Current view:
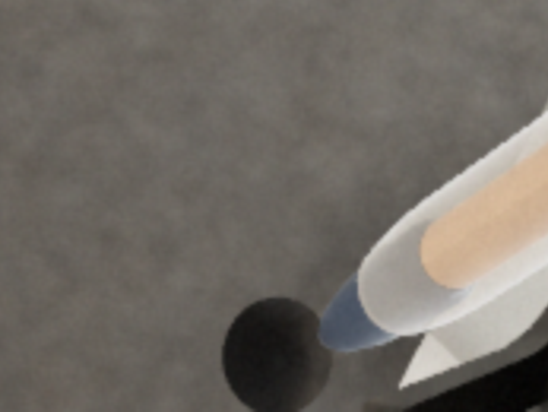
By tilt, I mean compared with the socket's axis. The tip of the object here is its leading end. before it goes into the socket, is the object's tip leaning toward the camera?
yes
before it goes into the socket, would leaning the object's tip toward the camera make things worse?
yes
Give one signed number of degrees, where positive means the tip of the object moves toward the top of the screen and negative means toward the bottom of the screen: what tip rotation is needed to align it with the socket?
6
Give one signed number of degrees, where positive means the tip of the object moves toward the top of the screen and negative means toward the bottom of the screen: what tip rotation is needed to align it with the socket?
6
